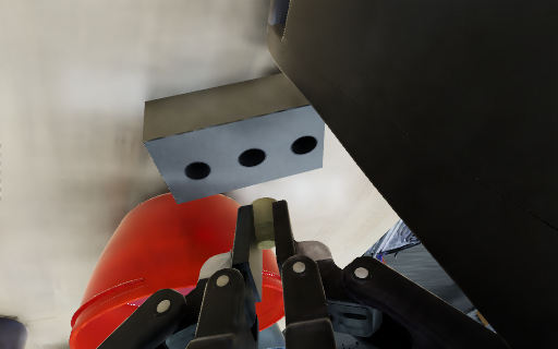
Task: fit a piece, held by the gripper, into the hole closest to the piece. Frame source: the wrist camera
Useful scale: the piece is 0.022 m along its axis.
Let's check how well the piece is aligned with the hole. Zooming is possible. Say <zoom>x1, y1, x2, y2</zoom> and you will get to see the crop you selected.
<zoom>160, 110, 350, 300</zoom>
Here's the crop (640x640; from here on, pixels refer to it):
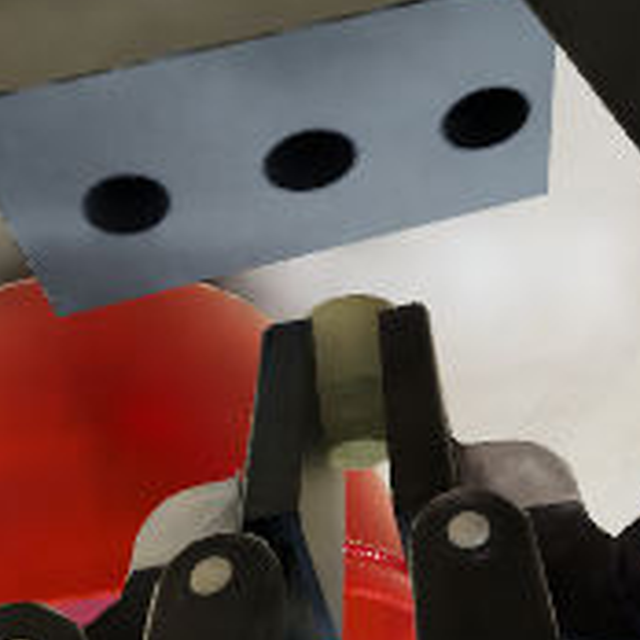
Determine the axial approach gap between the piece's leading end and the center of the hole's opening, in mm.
35.6 mm
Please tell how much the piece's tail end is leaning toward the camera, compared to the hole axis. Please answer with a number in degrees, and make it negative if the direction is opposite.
3
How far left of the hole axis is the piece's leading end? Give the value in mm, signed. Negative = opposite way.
0.6
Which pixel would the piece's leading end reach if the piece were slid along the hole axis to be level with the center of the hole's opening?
[302, 148]
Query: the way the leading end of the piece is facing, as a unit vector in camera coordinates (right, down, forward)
[-0.08, -0.72, 0.69]
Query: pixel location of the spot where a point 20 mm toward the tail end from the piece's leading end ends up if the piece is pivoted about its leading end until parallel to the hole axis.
[388, 440]
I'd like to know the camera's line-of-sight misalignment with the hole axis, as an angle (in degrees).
45°
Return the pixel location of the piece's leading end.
[352, 318]
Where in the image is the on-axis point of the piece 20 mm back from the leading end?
[360, 442]
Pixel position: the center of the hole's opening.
[310, 161]
